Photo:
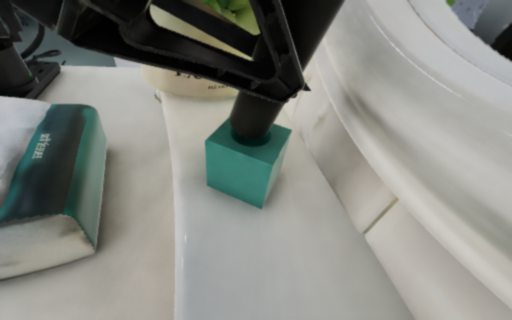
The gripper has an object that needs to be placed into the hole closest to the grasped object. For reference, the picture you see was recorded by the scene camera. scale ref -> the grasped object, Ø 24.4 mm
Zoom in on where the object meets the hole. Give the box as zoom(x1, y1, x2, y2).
zoom(160, 0, 380, 220)
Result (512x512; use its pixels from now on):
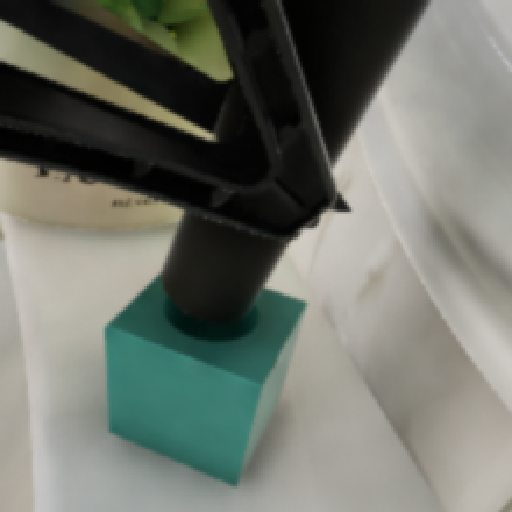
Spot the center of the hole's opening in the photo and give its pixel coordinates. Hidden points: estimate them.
(211, 310)
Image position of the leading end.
(206, 289)
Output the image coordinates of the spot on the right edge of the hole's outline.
(259, 316)
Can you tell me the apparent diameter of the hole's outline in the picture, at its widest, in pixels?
97 px
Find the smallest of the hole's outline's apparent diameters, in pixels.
58 px
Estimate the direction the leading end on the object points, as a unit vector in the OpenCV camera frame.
[-0.37, 0.60, 0.71]
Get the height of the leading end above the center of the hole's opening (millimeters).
5.9 mm
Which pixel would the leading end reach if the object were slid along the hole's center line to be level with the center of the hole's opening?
(204, 307)
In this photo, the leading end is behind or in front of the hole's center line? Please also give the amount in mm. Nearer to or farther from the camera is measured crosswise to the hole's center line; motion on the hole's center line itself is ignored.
behind, 0.6 mm
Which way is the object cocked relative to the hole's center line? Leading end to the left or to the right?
left
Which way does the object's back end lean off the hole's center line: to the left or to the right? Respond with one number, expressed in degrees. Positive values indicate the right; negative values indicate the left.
15
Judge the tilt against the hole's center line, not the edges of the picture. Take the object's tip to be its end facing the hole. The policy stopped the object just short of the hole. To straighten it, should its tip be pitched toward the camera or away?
Its tip should be pitched toward the camera.
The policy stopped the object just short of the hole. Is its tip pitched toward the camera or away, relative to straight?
Its tip is pitched away from the camera.
